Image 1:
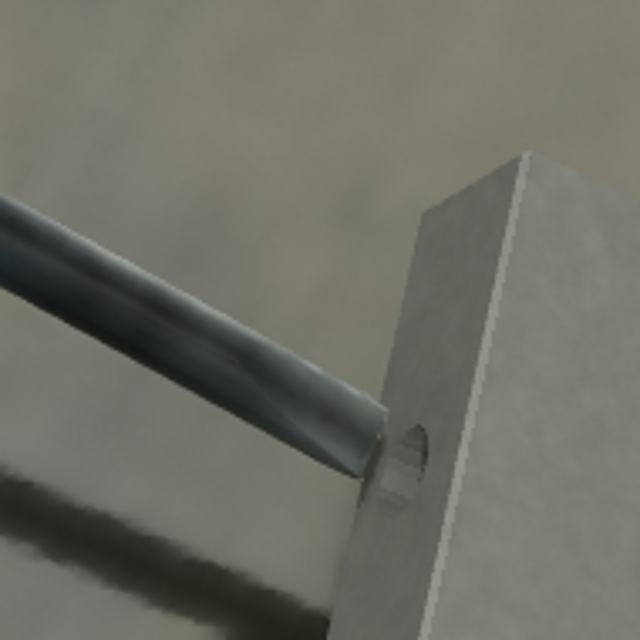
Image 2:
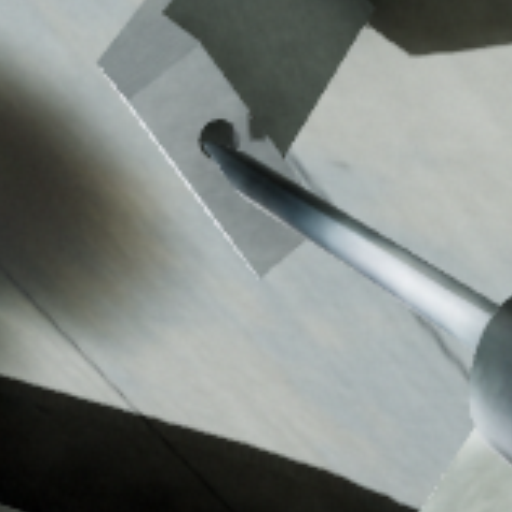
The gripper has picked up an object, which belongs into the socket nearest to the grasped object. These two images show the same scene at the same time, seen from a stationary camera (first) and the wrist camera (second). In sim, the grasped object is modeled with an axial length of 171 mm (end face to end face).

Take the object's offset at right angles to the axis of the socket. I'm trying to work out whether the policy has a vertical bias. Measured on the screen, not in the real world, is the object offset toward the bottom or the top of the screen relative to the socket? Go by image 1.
Top
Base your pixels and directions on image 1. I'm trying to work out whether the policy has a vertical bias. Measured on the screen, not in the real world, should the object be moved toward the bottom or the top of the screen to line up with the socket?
Bottom
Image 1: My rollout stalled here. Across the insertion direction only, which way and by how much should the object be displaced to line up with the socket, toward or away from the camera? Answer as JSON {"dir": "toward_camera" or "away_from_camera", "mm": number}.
{"dir": "away_from_camera", "mm": 2.0}
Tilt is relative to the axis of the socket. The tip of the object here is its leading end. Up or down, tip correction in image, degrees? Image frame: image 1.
Up 7°
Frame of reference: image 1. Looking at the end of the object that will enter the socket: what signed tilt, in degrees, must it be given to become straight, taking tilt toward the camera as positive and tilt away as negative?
-13°
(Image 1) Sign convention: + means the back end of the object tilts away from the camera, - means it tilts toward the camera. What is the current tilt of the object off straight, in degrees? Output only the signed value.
+13
